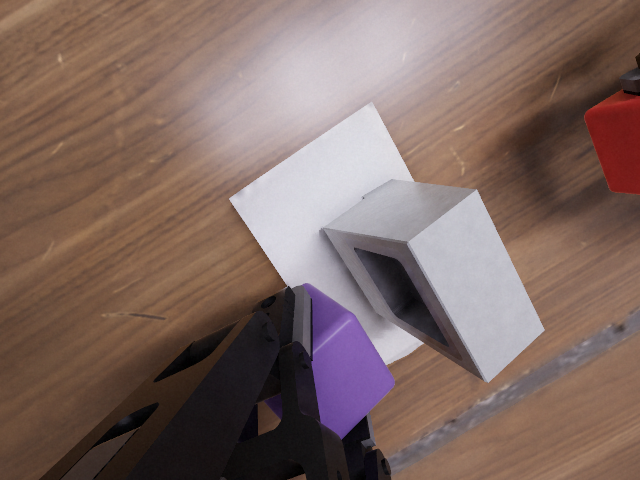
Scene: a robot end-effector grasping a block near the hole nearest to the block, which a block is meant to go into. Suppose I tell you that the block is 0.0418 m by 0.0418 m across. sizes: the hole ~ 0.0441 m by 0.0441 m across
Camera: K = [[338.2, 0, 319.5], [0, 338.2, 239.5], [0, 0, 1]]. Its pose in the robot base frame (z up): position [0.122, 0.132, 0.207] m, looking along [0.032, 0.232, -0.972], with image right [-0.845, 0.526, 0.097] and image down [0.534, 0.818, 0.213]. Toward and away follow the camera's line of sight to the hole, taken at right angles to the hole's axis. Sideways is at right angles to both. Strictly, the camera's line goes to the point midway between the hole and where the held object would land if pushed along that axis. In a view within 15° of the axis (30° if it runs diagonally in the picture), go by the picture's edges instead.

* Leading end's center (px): (350, 327)
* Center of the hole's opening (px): (396, 292)
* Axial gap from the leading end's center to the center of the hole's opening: 25.8 mm
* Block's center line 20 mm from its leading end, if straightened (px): (312, 357)
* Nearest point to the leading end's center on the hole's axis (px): (350, 329)
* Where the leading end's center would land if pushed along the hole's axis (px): (395, 291)
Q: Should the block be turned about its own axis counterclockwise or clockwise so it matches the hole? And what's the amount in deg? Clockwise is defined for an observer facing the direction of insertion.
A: Counterclockwise, 9.9 degrees
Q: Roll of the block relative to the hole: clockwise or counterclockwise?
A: Clockwise
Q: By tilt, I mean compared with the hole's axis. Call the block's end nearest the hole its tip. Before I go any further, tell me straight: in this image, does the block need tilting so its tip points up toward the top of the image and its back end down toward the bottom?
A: No
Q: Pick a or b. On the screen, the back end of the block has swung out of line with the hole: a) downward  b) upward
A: a
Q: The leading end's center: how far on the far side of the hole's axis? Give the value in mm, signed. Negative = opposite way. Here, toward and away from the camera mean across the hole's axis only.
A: 0.3
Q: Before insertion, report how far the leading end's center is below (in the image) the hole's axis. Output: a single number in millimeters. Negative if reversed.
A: -0.6
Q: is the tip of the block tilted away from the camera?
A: yes
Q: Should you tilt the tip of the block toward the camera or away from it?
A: toward
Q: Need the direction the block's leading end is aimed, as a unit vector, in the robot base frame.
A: [-0.95, -0.02, -0.31]
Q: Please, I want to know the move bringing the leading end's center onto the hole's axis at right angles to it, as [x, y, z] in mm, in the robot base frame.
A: [-0.1, 0.4, 0.5]
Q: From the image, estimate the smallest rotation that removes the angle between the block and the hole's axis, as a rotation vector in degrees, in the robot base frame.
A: [0, 4, -1]
